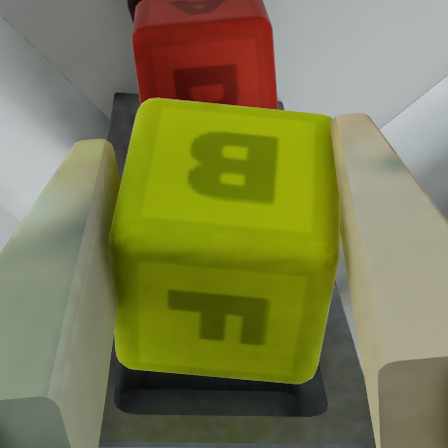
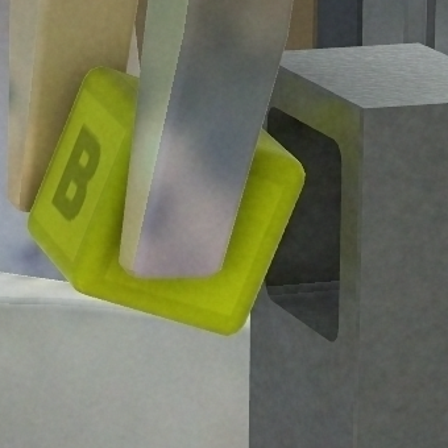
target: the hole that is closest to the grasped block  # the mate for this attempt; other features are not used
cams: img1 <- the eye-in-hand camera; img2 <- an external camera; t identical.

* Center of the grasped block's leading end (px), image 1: (222, 306)
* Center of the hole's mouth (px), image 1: (219, 355)
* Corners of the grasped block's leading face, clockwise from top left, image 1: (144, 232), (315, 248), (311, 390), (117, 373)
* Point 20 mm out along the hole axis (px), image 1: (225, 260)
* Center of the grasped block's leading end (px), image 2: (247, 226)
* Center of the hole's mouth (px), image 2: (302, 222)
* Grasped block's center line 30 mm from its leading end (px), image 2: (100, 180)
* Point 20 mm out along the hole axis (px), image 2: (198, 230)
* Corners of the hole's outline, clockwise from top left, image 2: (267, 102), (342, 143), (338, 347), (264, 295)
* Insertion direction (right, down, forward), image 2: [0.94, -0.07, 0.33]
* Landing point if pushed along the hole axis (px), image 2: (301, 221)
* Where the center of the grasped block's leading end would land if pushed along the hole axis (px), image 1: (219, 356)
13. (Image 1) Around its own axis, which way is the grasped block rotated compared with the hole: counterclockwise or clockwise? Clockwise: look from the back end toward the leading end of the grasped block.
Clockwise
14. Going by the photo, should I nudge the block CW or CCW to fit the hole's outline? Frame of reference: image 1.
Nudge it 6° CCW.
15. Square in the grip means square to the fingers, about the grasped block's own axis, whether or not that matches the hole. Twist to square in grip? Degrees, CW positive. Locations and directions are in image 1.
-6°
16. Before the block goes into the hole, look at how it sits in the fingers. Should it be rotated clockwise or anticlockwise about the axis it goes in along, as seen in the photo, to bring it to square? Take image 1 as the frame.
It should be rotated anticlockwise.
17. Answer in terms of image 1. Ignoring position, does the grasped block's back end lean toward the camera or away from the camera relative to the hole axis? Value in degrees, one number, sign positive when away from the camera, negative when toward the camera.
-21
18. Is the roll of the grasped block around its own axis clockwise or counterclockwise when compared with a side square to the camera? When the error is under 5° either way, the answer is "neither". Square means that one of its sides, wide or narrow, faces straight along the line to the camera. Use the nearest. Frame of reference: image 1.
neither
